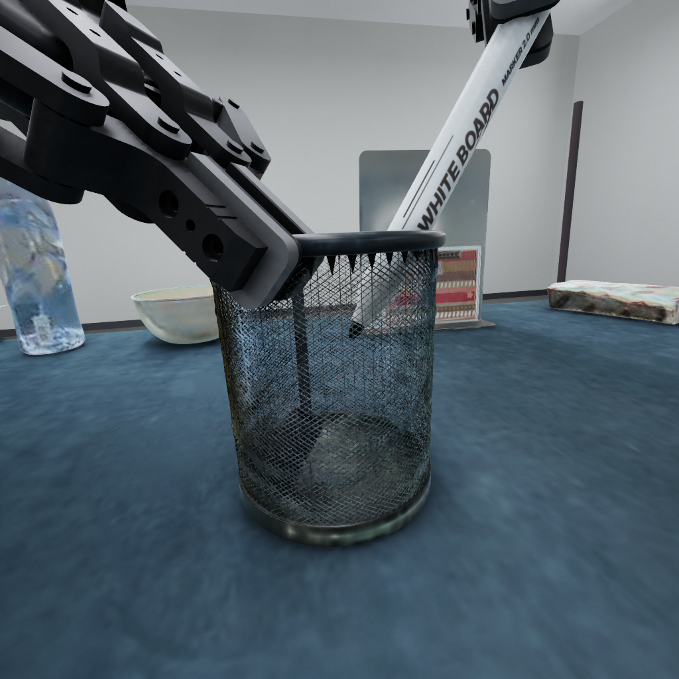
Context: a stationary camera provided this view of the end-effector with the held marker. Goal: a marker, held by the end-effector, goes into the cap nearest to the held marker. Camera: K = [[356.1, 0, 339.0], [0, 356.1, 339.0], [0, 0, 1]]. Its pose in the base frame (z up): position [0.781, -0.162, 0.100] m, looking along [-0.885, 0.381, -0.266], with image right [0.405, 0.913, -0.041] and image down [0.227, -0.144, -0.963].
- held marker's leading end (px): (350, 338)
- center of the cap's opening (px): (308, 417)
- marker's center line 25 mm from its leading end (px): (384, 276)
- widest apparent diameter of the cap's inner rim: 33 px
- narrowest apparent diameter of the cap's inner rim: 8 px
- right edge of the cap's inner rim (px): (323, 425)
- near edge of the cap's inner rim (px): (306, 420)
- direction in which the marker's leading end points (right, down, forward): [-0.48, 0.88, -0.02]
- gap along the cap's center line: 34 mm
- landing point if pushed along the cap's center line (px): (304, 424)

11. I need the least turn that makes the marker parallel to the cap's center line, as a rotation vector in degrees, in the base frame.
[1, 1, -1]

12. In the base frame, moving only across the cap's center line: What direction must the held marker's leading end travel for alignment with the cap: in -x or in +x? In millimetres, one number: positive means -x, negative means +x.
11

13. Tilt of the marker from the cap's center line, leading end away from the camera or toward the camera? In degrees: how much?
toward, 2 degrees

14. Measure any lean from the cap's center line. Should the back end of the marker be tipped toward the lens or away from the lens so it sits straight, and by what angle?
Toward the lens, 2°

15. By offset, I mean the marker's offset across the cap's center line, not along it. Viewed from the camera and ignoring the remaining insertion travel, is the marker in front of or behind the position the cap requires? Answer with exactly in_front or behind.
in_front

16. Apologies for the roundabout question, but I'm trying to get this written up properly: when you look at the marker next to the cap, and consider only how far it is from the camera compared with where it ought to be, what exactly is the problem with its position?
It's too close to the camera

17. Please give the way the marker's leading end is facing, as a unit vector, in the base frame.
[0.02, -0.57, -0.82]
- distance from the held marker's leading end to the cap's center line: 13 mm
